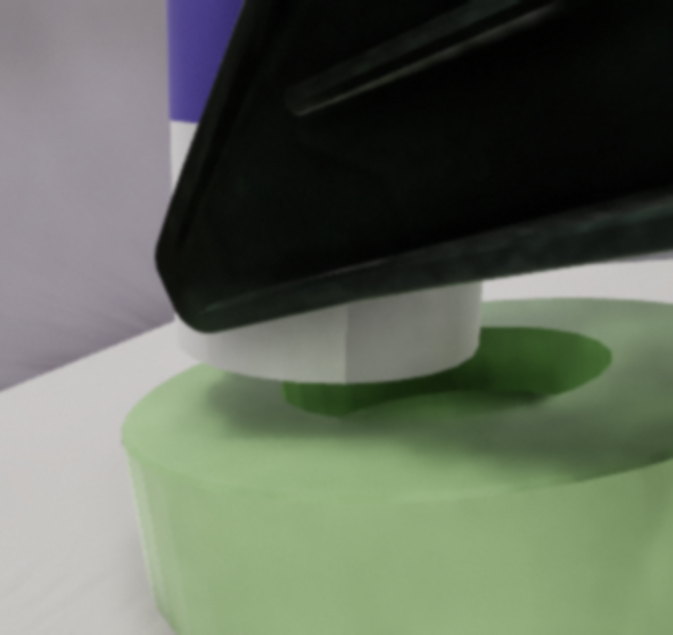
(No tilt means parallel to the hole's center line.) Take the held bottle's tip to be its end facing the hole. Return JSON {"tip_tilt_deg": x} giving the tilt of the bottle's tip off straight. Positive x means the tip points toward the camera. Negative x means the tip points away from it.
{"tip_tilt_deg": -3}
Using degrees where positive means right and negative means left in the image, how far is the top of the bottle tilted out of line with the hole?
9°
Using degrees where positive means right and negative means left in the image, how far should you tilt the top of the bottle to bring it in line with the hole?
-9°
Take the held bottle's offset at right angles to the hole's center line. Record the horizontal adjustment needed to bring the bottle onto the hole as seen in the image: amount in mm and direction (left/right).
18.2 mm right
